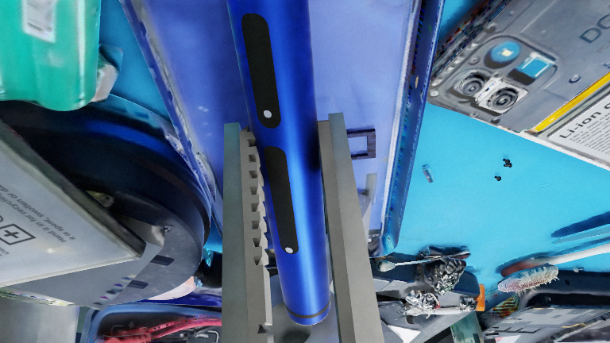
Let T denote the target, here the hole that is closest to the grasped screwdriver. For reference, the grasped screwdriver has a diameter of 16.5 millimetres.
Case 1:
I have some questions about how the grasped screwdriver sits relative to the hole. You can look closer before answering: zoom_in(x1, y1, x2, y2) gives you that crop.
zoom_in(210, 123, 430, 343)
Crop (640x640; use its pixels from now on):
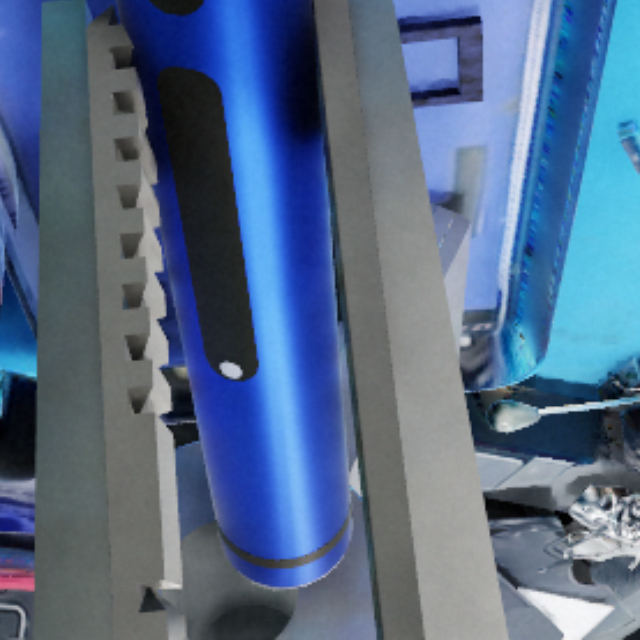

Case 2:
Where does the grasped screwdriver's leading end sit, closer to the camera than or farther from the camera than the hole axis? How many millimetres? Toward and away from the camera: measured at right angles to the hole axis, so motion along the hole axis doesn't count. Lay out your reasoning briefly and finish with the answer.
Leading end at (286, 535), hole at (229, 585)
Gap along the axis ≈ 4.2 mm
Pushed straight in, it lands at (288, 546)
Its miss has a component of 23.4 px farther from the camera
Scale that way ≈ 7.91 px/mm
Offset = 23.4 / 7.91 = 3.0 mm
Answer: 3.0 mm farther

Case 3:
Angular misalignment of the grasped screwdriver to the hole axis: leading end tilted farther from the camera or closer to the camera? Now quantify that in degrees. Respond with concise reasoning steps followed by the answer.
Leading end at (286, 535)
50 mm back along its center line: (249, 254)
If it were straight, that would be at (254, 348)
The difference has a component of 99.0 px farther from the camera
At about 9.1 px/mm, that's 99.0 / 9.1 = 10.9 mm
Its rear end leans asin(10.9 / 50) = 13° that way, so its leading end points closer to the camera
Answer: 13° closer

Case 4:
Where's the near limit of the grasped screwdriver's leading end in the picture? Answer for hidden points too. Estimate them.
(301, 592)

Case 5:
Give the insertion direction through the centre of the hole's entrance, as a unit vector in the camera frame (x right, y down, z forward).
[0.07, 0.58, 0.81]

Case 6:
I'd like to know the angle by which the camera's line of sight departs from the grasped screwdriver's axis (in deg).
33
